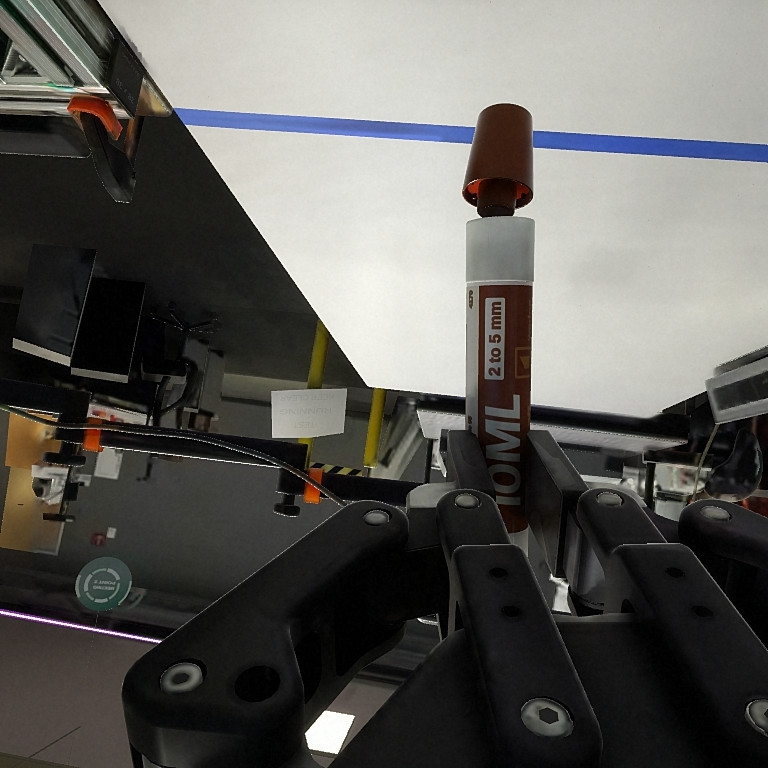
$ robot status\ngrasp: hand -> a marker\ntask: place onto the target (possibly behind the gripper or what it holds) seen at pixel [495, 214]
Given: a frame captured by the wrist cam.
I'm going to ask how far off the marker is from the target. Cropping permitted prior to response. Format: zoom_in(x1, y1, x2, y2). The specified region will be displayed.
zoom_in(420, 160, 640, 380)
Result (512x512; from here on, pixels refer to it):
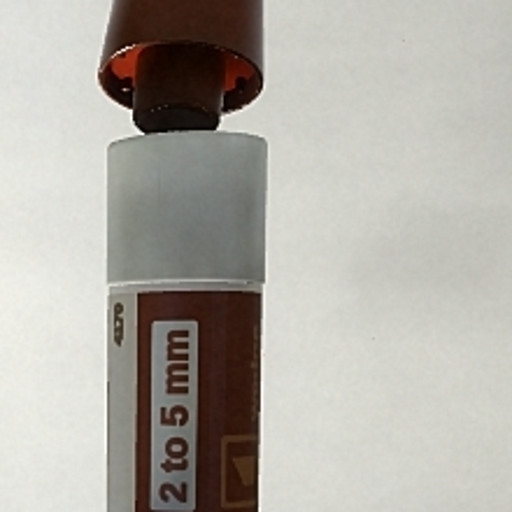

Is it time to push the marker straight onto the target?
No. Tilt the marker's back end 5° left and 17° closer to the camera, pivoting on its leading end. Shift the marker 0.0015 m left and 0.0025 m farther from the camera. Then guide it straight on.
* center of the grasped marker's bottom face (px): (186, 143)
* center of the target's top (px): (175, 125)
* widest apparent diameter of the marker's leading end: 160 px
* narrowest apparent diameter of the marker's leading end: 25 px
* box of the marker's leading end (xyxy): [107, 130, 267, 155]
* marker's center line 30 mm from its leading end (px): (182, 410)
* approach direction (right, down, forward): [0.13, -0.98, 0.17]
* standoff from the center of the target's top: 0.0032 m
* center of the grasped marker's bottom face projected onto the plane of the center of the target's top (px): (189, 116)
